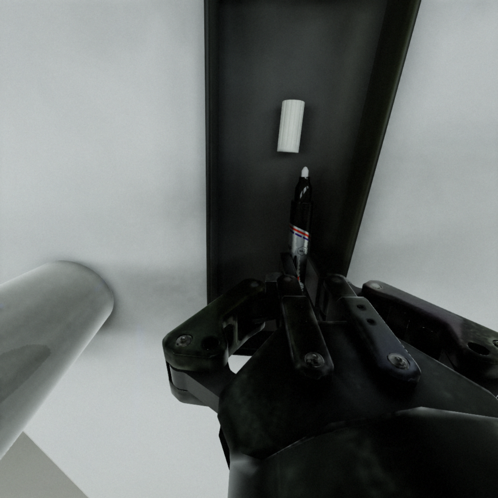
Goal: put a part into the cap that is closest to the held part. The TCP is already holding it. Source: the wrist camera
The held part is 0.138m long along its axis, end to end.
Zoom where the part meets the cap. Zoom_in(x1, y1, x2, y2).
zoom_in(260, 130, 370, 240)
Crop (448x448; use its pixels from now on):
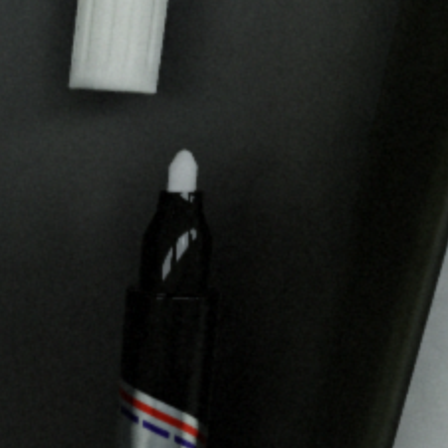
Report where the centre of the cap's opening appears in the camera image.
(111, 91)
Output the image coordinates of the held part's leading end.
(184, 149)
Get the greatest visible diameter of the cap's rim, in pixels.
74
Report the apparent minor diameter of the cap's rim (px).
1
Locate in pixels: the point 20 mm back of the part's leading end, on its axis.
(173, 281)
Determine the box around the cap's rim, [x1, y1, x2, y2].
[75, 88, 149, 93]
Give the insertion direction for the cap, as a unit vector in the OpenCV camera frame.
[0.06, -0.92, -0.40]
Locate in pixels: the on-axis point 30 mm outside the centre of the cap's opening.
(89, 281)
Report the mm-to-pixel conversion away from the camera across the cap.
0.2
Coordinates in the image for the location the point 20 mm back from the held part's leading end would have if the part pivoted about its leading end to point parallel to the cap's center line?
(165, 280)
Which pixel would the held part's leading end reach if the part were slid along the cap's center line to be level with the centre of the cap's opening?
(192, 96)
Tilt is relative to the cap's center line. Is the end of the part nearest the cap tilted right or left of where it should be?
left
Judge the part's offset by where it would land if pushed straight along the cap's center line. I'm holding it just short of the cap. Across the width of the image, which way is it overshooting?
To the right.
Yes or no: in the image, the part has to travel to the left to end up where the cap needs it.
Yes
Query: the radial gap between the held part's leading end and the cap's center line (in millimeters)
13.9
